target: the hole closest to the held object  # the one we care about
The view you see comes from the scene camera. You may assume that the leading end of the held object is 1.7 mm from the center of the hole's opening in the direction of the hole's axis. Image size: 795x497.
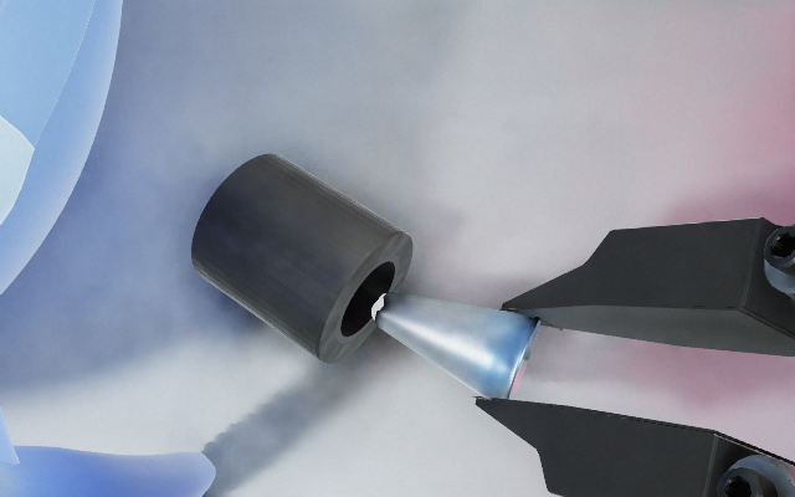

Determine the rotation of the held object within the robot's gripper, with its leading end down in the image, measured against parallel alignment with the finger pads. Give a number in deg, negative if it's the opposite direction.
-6

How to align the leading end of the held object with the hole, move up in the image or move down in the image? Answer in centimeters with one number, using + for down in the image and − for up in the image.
-0.03
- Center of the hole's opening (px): [368, 299]
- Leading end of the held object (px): [374, 305]
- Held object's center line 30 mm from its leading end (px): [520, 363]
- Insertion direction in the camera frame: [-0.80, -0.50, 0.33]
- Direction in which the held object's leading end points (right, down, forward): [-0.90, -0.33, 0.27]
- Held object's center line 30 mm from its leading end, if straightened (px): [505, 392]
